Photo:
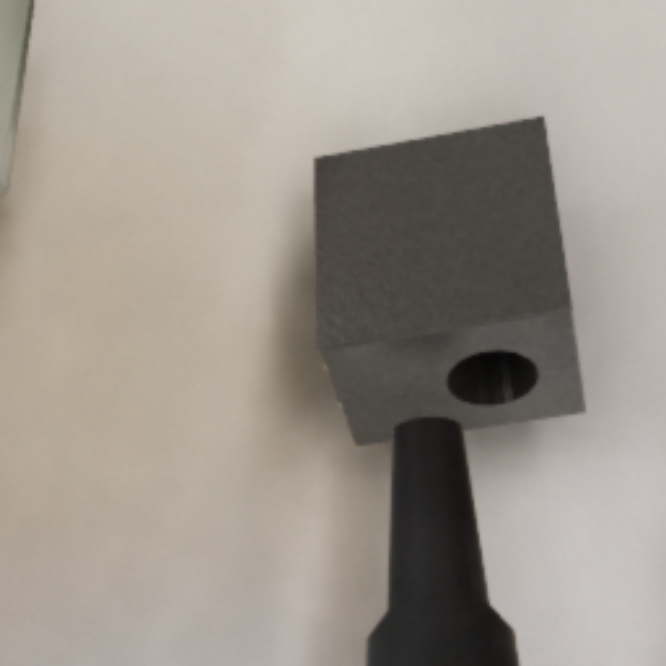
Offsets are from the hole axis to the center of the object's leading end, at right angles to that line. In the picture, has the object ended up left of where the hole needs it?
Yes

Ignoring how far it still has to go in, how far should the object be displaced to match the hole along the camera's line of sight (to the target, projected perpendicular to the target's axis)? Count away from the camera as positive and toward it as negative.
+3.4 mm

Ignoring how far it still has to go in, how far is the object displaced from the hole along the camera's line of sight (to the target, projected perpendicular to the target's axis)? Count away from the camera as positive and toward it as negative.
-3.4 mm

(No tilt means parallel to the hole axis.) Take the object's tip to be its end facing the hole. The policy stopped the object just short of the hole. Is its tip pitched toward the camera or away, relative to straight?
Its tip is pitched toward the camera.

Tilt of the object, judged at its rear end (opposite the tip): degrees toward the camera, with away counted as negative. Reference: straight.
-13.7°
